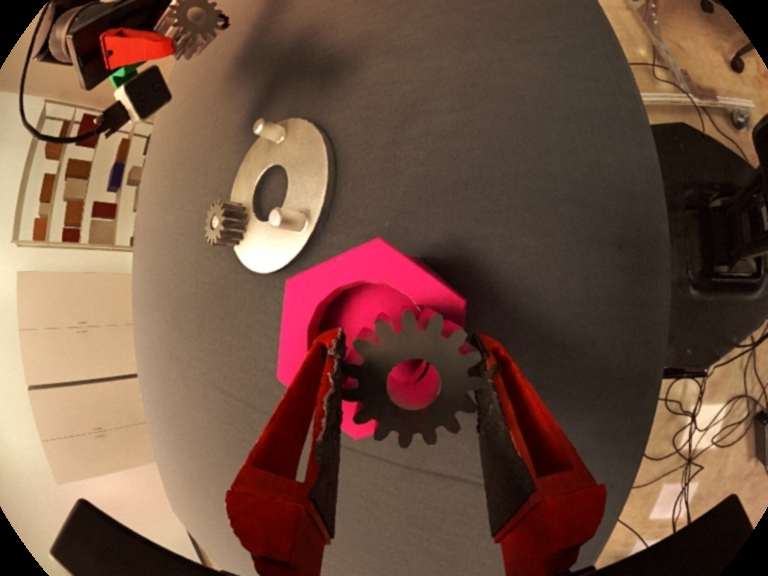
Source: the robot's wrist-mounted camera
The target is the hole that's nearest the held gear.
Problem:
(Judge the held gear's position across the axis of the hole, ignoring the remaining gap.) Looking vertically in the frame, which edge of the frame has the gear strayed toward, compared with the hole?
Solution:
The bottom edge
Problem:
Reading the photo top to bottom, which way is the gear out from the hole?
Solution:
Toward the bottom
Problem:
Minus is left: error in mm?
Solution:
16 mm
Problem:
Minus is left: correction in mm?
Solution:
-16 mm
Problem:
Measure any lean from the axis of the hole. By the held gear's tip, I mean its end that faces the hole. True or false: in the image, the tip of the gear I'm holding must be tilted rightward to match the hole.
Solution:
True
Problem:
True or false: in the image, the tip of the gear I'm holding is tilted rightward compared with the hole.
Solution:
False
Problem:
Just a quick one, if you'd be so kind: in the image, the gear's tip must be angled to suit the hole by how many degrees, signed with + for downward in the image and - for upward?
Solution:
+2°
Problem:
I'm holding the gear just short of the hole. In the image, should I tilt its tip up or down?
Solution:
Down
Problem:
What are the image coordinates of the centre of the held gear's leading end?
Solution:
(408, 363)
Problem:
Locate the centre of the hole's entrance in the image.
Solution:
(366, 343)
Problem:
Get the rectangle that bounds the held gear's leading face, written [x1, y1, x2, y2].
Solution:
[351, 305, 465, 415]
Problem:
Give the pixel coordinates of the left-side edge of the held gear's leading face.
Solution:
(350, 363)
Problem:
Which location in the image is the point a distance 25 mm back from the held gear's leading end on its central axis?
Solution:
(413, 384)
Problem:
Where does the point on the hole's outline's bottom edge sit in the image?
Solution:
(367, 403)
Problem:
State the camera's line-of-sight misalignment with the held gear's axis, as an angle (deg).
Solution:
14 deg
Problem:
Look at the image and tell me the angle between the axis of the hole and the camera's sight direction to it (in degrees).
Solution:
11 deg
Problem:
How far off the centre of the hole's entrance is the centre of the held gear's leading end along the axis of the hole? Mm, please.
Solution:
Unclear from nearly end-on: about 0 to 4 mm. A side view would help.
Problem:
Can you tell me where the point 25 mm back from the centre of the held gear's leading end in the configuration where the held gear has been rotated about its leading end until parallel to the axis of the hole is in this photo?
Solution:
(408, 380)
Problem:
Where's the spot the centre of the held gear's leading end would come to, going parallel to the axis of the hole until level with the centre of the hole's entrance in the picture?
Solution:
(408, 362)
